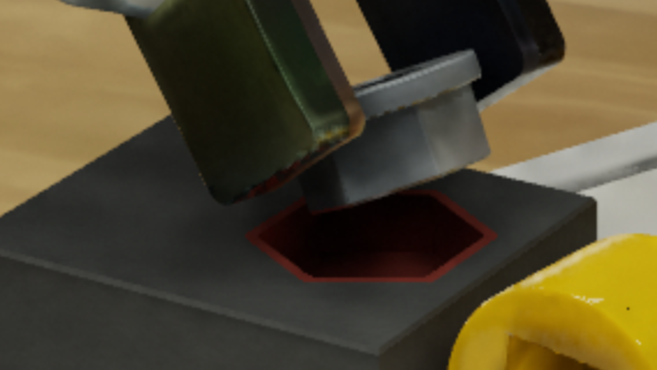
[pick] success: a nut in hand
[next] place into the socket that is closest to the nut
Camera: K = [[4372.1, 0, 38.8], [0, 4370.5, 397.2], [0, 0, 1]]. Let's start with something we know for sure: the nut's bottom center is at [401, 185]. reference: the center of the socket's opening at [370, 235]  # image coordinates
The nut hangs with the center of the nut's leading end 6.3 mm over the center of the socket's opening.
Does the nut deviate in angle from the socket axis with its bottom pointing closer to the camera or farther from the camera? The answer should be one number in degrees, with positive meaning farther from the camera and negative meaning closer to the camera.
-21

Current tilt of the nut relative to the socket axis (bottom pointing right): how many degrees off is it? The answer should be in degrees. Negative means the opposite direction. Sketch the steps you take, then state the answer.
Bottom at [401, 185]
10 mm back along its center line: [372, 99]
If it were straight, that would be at [399, 102]
The difference has a component of 26.3 px left
At about 9.15 px/mm, that's 26.3 / 9.15 = 2.9 mm
Its rear end leans asin(2.9 / 10) = 17° that way, so its bottom points right
Answer: 17

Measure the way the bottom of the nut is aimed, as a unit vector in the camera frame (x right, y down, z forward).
[0.32, 0.94, 0.07]

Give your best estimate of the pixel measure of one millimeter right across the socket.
9.0

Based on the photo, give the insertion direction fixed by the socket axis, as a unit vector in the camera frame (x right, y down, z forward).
[0.06, 0.89, 0.45]

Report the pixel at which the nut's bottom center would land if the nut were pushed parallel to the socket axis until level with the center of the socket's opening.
[402, 238]
